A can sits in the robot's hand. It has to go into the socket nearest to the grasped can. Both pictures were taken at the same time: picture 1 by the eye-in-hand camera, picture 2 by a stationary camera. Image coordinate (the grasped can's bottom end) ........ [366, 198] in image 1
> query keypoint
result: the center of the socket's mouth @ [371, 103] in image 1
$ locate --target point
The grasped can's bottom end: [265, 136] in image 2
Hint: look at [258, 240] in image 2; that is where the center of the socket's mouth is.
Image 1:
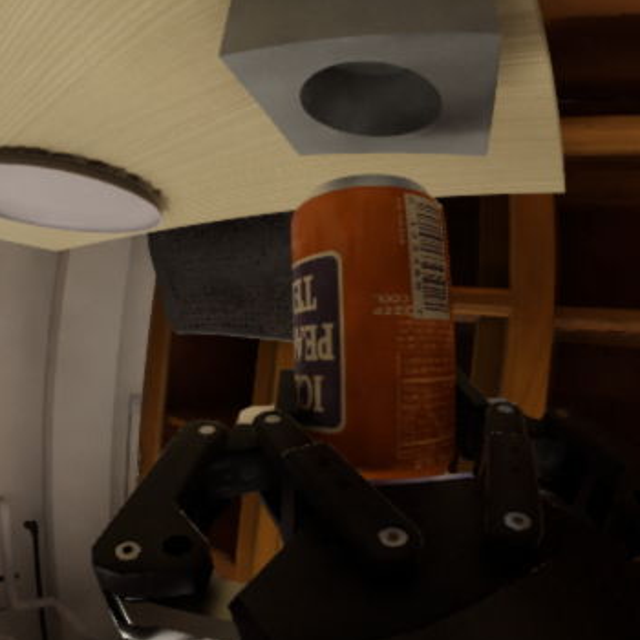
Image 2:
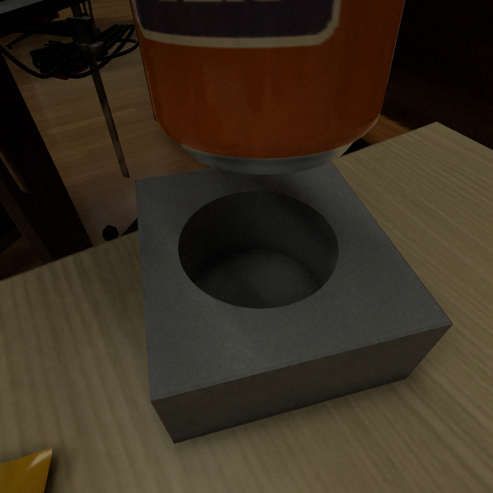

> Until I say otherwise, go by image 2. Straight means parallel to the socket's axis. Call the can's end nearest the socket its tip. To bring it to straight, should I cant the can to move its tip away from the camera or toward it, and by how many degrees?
Tip away from the camera, 7°
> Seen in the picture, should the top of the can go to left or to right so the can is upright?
right
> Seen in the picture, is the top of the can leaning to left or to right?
left
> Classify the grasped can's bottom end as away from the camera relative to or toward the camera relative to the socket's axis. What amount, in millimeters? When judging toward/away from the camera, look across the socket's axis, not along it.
0 mm
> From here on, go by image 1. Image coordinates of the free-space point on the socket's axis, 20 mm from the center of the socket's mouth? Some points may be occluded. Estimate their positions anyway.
[369, 145]
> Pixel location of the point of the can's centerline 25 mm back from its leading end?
[370, 261]
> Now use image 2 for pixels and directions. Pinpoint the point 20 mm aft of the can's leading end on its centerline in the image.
[266, 56]
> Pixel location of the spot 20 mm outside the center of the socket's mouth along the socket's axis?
[259, 198]
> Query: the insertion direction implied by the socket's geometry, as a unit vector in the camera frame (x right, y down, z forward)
[-0.01, 0.68, 0.73]
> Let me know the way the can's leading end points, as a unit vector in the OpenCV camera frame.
[0.03, 0.77, 0.64]
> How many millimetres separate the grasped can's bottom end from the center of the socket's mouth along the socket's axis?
42 mm
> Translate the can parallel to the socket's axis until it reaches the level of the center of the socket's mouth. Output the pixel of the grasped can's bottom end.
[260, 240]
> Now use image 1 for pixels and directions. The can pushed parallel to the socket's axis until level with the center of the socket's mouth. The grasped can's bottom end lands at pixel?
[370, 104]
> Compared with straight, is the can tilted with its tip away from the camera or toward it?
It's tilted with its tip away from the camera.
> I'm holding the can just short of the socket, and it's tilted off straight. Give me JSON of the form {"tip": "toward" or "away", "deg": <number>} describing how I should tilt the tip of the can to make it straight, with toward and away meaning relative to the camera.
{"tip": "toward", "deg": 2}
